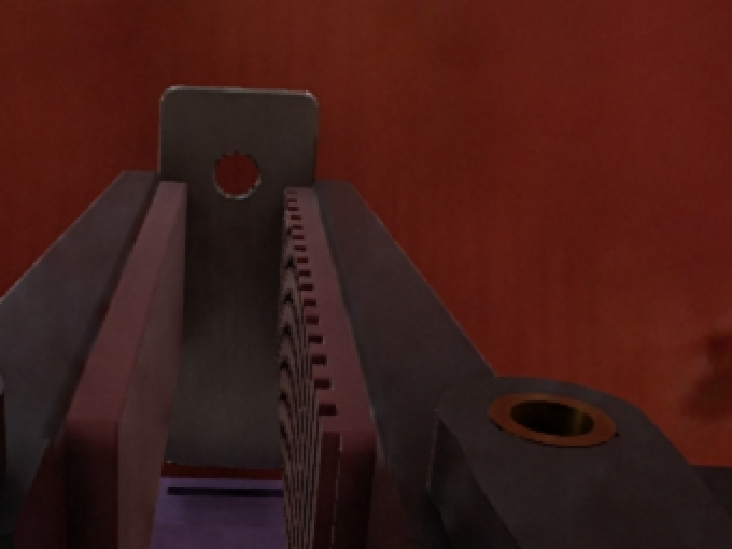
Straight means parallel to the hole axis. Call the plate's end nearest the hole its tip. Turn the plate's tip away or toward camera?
toward
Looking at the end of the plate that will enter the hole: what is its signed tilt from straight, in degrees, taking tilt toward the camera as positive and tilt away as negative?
-6.1°
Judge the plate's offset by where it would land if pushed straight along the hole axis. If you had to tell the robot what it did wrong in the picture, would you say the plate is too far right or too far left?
I'd say it's too far left.
